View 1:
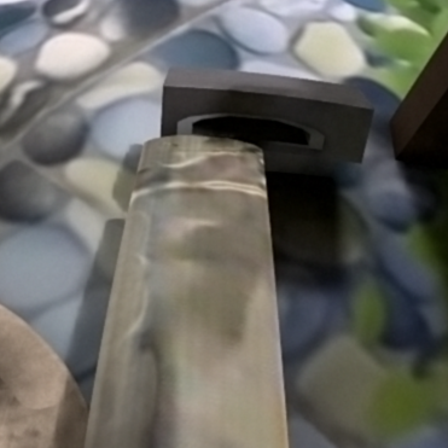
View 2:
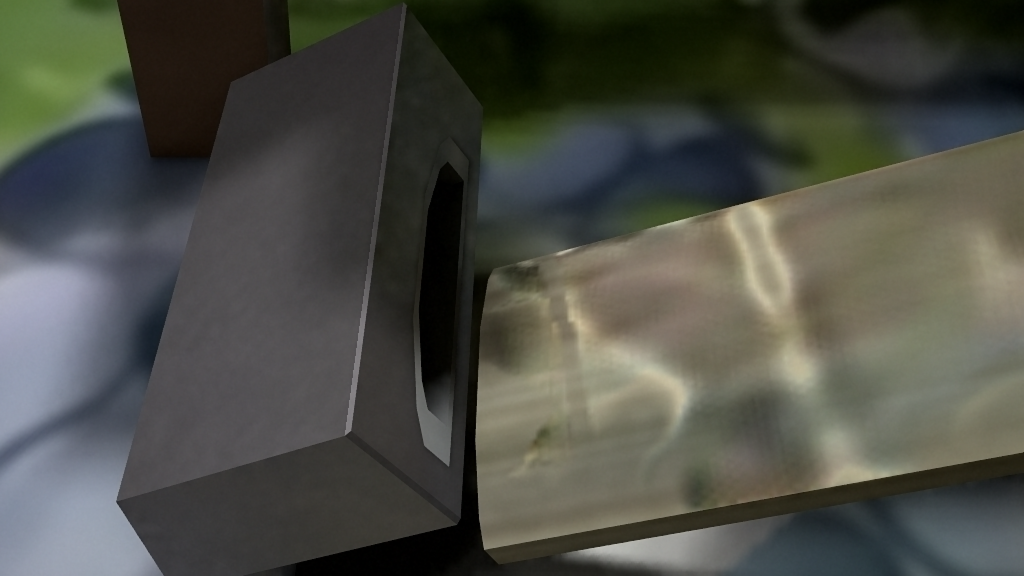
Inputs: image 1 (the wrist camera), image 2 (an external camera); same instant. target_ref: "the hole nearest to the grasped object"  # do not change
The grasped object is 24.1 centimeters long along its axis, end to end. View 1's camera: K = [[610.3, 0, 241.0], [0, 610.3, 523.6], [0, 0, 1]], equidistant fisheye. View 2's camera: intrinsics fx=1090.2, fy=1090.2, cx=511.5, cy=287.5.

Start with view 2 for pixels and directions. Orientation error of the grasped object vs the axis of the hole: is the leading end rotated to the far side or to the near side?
Near side
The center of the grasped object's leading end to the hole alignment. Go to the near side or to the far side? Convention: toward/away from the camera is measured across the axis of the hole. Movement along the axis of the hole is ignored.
Far side
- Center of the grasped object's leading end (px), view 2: [490, 397]
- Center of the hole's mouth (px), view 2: [440, 275]
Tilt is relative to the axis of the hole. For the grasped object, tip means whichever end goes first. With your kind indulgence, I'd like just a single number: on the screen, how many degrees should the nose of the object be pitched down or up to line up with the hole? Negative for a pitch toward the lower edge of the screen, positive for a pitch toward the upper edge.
-3°
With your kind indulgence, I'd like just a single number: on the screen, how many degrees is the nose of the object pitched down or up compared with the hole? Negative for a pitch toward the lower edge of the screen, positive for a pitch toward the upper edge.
+3°
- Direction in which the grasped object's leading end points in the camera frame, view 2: [-0.92, 0.24, 0.32]
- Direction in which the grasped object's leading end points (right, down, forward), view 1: [-0.02, -0.87, 0.49]
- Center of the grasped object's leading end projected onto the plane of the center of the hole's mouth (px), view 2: [460, 406]
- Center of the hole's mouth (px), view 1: [251, 128]
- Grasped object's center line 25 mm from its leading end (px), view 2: [661, 359]
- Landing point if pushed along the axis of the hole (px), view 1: [203, 141]
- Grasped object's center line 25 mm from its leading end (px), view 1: [201, 173]
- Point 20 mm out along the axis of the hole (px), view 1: [254, 144]
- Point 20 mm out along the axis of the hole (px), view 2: [560, 234]
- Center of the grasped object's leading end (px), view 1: [203, 145]
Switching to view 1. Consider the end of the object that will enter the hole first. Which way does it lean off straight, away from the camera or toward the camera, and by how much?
Toward the camera, 6°
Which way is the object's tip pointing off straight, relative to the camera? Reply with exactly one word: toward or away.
toward
